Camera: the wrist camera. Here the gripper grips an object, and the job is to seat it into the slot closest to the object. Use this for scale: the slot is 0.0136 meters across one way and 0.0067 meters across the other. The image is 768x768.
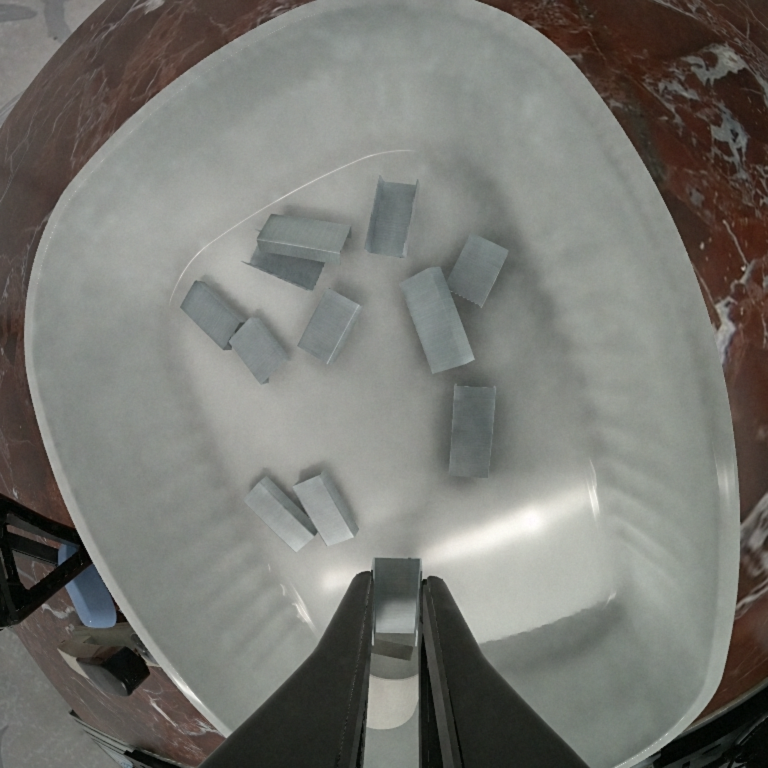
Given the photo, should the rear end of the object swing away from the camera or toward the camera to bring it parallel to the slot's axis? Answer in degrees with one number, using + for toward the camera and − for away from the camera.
-1
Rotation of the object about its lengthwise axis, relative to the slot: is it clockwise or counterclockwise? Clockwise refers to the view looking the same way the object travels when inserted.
counterclockwise
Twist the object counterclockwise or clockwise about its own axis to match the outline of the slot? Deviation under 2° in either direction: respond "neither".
clockwise
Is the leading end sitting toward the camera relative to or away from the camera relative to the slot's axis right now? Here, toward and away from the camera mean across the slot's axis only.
toward
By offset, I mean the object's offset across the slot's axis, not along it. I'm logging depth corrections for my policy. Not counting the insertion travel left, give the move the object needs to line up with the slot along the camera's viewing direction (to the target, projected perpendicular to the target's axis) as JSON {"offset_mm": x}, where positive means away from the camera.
{"offset_mm": 2.0}
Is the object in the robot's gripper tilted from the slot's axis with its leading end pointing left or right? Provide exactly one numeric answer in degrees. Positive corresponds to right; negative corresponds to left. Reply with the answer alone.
6
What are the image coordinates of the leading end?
[394, 638]
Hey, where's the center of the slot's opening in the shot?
[390, 649]
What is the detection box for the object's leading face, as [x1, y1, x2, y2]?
[372, 631, 416, 646]
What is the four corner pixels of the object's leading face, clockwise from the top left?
[373, 631], [416, 632], [416, 646], [372, 645]
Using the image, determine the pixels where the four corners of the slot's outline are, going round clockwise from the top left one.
[372, 638], [413, 646], [410, 660], [367, 652]
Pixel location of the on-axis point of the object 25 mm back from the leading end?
[396, 576]
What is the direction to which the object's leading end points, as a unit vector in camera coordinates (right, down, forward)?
[-0.01, 0.99, 0.15]
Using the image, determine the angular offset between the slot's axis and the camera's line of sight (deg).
42°
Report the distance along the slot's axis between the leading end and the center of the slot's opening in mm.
7.5 mm
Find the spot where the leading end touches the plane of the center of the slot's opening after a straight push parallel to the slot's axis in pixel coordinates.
[391, 654]
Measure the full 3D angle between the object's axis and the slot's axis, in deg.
6°
